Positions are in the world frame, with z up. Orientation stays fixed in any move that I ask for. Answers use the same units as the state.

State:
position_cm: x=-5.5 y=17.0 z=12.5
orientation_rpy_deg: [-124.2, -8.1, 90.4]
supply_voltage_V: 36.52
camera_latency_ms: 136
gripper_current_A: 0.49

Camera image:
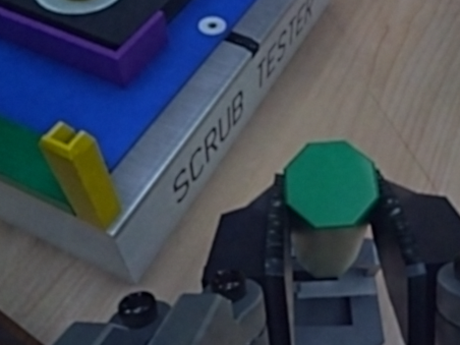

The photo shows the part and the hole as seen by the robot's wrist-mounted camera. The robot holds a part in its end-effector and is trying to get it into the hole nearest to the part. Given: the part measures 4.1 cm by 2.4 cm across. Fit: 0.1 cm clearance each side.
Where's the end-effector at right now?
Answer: x=-5.5 y=17.0 z=12.5
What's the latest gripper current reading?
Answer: 0.49 A
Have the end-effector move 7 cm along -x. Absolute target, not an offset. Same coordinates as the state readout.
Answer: x=-12.5 y=17.0 z=12.5
